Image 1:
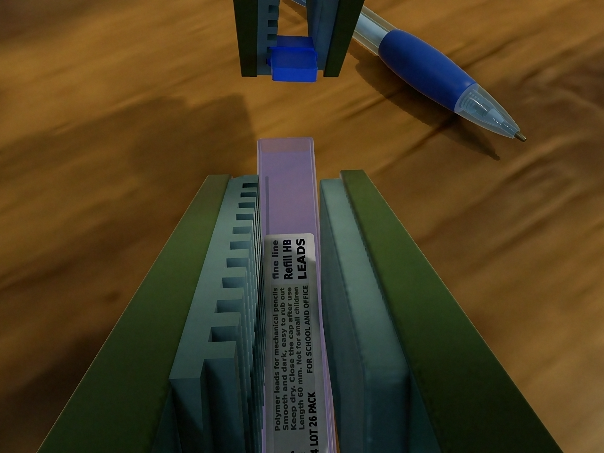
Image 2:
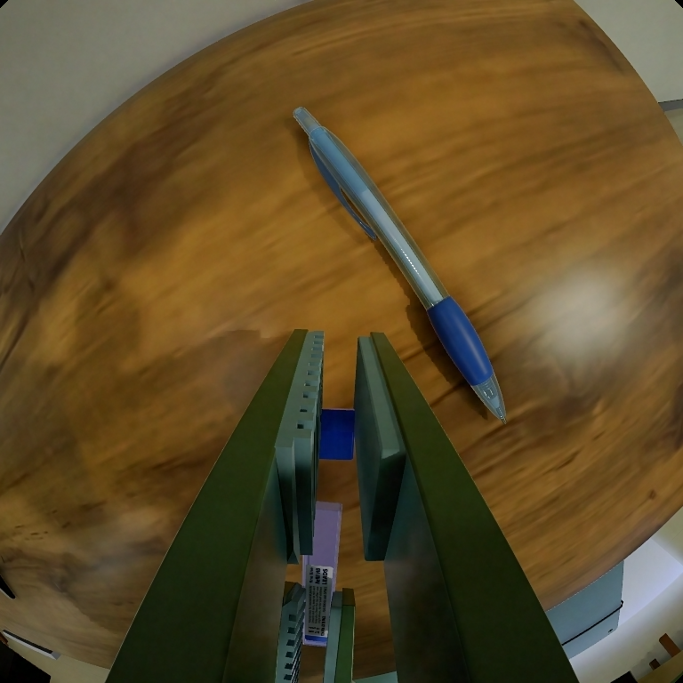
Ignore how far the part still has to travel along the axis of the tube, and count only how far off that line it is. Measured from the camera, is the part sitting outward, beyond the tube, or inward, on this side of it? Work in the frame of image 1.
Inward
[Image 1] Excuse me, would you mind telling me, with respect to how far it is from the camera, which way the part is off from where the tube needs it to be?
Too near the camera
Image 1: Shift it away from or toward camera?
Away
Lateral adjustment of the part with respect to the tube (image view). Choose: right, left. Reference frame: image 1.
Left
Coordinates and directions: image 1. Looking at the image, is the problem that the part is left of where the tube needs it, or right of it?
It's right of it.
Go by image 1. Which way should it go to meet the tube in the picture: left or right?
Left
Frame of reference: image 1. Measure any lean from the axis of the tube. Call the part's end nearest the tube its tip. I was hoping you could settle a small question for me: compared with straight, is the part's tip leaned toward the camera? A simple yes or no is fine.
Yes
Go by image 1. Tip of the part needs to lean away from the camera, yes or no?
Yes
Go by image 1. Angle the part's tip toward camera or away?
away
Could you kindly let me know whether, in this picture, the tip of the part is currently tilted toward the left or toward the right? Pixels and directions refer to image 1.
The tip is tilted toward the right.
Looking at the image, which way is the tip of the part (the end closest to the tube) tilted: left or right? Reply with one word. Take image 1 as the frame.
right
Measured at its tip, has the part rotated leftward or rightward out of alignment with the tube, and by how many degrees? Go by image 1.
Rightward, 2.0°
